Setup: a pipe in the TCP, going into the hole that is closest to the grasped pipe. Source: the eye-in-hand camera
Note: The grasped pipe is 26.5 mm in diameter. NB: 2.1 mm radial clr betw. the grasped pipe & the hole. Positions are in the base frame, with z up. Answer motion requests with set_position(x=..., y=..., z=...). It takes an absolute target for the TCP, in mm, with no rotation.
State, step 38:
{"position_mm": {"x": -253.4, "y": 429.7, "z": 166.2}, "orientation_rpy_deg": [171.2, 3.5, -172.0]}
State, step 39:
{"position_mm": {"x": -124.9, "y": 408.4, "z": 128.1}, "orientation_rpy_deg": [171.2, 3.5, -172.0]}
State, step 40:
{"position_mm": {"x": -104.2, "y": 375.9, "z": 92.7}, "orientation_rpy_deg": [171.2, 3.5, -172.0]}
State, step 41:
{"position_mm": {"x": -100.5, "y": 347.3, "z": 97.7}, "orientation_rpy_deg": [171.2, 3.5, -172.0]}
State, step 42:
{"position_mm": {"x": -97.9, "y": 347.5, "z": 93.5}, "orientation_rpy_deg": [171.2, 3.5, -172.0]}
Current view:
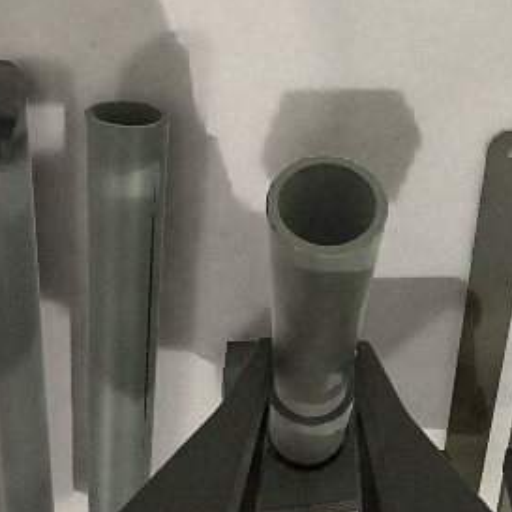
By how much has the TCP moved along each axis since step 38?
{"x": 155.5, "y": -82.2, "z": -72.7}
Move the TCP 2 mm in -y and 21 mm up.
set_position(x=-97.9, y=345.5, z=114.5)
